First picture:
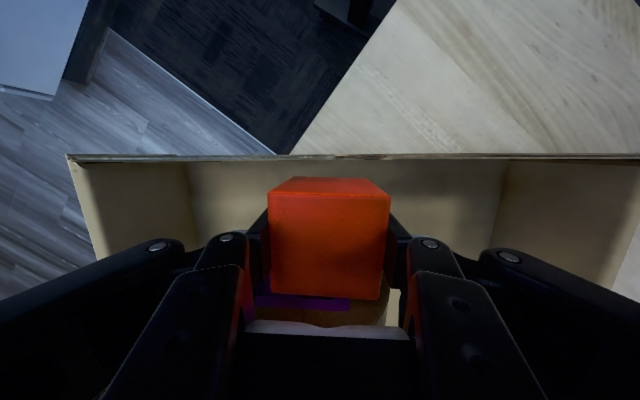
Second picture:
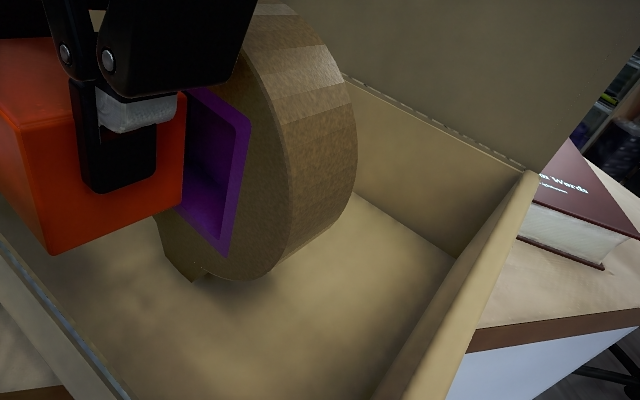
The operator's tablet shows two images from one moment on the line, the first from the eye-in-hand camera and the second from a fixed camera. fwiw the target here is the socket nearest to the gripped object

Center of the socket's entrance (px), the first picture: x=290, y=263
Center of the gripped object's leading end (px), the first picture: x=325, y=266
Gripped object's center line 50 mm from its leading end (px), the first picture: x=329, y=184
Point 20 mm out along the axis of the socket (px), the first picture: x=290, y=234
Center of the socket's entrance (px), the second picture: x=182, y=154
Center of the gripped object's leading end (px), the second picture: x=147, y=122
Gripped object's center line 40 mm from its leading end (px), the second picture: x=36, y=149
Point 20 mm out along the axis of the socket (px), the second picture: x=134, y=169
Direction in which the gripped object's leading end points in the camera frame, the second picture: [0.61, -0.37, 0.70]
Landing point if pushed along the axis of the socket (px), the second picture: x=150, y=122
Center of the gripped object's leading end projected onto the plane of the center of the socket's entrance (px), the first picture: x=325, y=268
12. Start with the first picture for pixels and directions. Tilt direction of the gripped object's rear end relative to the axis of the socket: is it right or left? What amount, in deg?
0°
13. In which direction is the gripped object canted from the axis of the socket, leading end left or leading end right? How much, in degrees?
0°
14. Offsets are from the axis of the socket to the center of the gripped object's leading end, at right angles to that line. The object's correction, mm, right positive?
-21.4 mm
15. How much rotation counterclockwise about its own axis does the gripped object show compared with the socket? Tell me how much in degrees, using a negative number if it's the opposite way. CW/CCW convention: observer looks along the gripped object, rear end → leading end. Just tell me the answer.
-1
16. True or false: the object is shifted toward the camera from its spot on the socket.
True
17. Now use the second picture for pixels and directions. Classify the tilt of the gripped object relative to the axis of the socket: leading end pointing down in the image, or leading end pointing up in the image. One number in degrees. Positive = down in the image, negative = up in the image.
0
